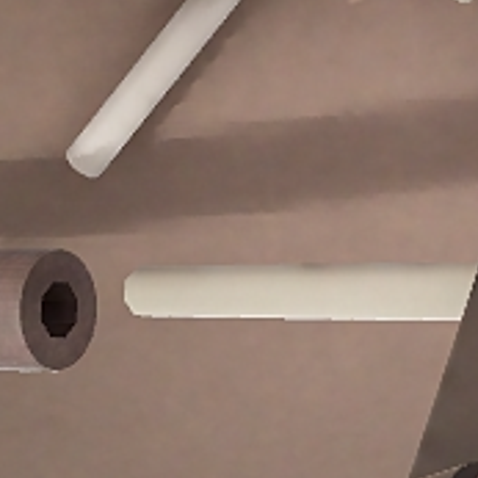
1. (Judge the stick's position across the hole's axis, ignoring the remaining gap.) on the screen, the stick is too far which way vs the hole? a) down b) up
b
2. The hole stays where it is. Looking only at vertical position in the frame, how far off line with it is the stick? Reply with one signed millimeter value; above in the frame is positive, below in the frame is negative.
+2 mm
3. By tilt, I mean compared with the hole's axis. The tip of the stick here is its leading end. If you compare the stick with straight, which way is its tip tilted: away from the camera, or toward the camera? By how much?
Away from the camera, 18 degrees
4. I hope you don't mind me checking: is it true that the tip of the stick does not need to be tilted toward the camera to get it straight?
No
